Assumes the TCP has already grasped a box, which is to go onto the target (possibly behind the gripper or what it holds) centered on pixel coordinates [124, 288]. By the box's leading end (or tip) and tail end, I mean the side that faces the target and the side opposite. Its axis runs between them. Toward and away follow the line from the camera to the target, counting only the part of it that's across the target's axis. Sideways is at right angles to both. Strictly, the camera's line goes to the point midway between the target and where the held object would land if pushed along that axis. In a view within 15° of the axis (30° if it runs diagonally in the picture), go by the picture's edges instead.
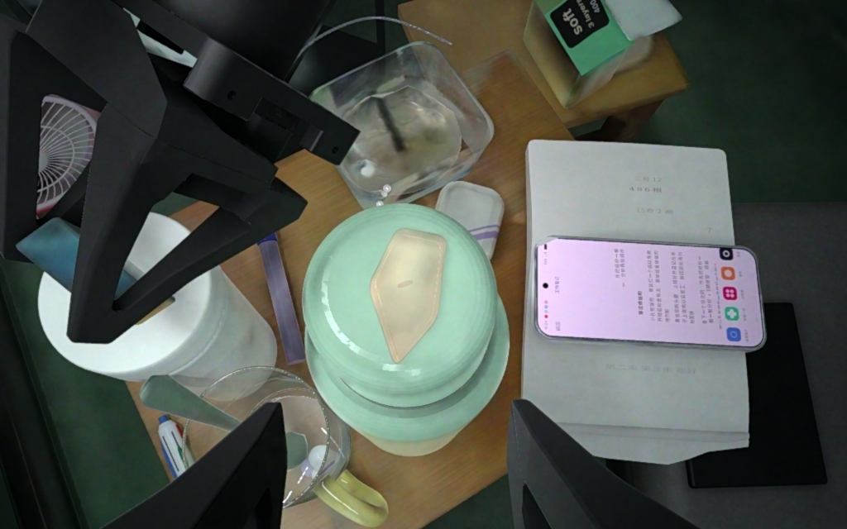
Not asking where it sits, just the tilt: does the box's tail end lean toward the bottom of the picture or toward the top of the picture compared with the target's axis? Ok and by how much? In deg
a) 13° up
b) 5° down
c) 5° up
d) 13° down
b

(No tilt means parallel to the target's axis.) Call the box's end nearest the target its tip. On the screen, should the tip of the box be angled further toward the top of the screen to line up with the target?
No

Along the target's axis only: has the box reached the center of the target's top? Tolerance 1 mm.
No

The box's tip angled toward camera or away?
toward

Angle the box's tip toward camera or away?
away
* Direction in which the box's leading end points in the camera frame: [0.13, 0.27, 0.95]
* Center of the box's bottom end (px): [120, 283]
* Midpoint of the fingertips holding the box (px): [53, 299]
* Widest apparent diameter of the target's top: 179 px
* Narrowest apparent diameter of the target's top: 155 px
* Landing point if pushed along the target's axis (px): [153, 303]
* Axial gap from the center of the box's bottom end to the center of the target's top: 33.3 mm
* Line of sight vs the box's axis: 36°

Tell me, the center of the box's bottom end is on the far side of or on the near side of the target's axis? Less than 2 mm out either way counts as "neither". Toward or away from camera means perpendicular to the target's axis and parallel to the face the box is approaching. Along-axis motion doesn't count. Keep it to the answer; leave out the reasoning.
Near side

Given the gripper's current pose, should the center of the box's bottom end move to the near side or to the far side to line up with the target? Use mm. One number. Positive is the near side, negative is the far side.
-14.3
